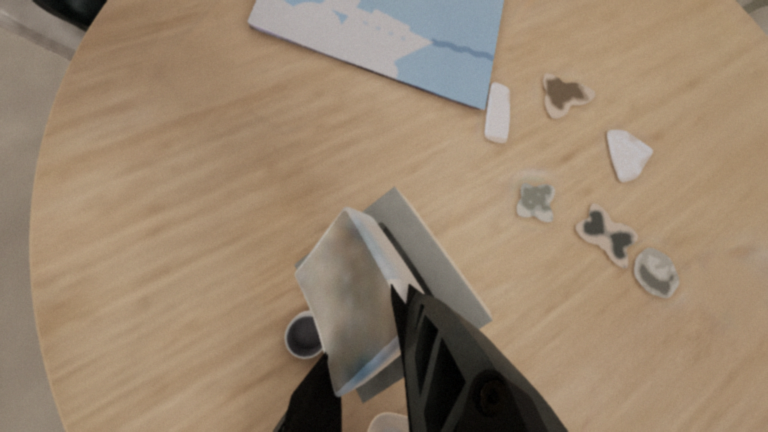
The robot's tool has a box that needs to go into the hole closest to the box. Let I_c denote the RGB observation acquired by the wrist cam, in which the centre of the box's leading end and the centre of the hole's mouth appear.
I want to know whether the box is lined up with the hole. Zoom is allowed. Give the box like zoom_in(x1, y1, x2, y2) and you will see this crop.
zoom_in(270, 140, 530, 400)
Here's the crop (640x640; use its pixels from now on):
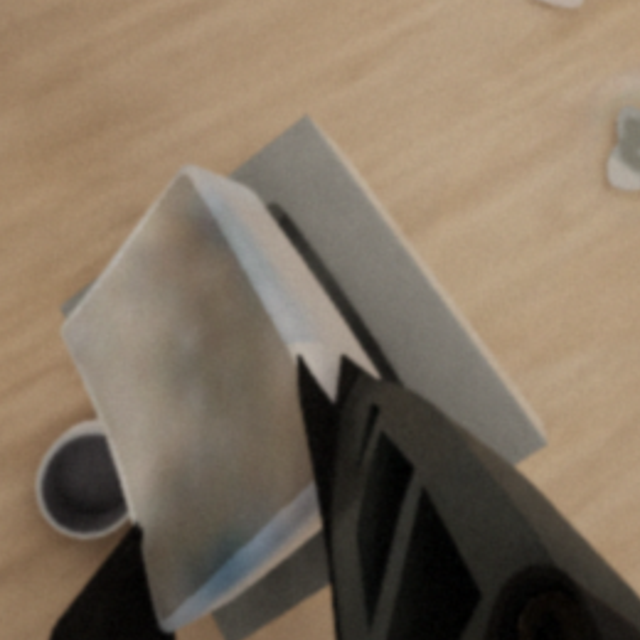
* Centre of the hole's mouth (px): (262, 370)
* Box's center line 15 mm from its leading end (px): (194, 379)
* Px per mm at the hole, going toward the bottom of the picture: 4.4
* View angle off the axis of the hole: 21 degrees
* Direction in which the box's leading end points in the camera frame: [0.57, 0.21, 0.80]
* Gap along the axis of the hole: 24 mm
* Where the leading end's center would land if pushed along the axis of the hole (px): (282, 370)
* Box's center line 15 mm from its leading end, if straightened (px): (213, 383)
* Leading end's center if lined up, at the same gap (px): (221, 377)
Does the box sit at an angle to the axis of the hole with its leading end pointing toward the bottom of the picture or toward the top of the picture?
Down
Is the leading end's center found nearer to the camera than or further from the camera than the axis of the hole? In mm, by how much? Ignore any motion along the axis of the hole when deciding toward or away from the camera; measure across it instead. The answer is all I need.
Nearer, 5 mm
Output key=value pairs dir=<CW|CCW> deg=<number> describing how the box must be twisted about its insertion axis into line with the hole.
dir=CW deg=3
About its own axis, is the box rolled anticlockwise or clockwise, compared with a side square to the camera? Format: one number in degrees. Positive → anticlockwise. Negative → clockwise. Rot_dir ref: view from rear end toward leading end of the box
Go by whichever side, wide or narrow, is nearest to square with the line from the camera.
34
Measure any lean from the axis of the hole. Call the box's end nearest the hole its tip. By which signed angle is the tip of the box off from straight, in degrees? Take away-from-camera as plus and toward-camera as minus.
-15°
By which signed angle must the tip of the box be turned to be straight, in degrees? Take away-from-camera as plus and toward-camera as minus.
+15°
